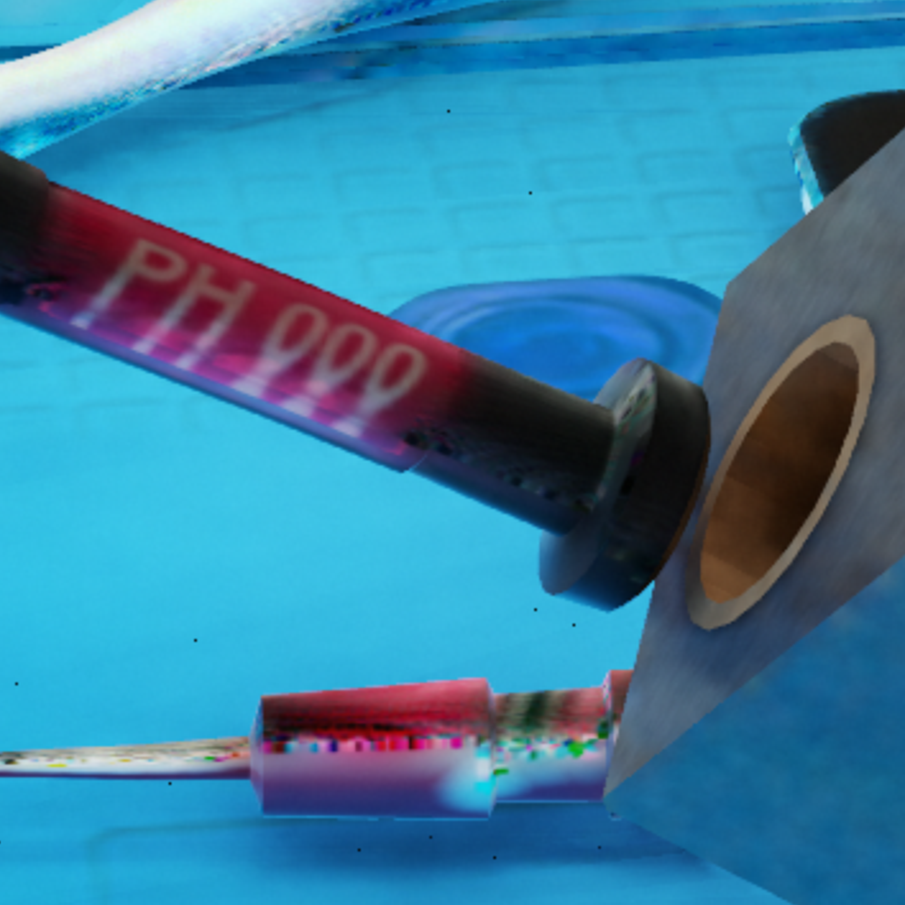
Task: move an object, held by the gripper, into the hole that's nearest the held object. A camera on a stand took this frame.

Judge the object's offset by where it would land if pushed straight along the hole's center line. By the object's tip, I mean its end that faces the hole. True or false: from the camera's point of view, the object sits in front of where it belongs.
False

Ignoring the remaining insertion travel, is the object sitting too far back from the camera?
Yes.

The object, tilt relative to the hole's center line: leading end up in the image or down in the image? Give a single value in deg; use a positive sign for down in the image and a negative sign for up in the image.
-5

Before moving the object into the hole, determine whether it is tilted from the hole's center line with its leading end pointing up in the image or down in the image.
up
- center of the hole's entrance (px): (778, 471)
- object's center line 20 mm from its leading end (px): (355, 376)
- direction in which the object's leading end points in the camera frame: [0.88, 0.36, 0.30]
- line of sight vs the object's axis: 72°
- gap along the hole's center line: 2.9 mm
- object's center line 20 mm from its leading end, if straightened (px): (369, 349)
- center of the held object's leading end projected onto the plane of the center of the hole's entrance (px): (704, 525)
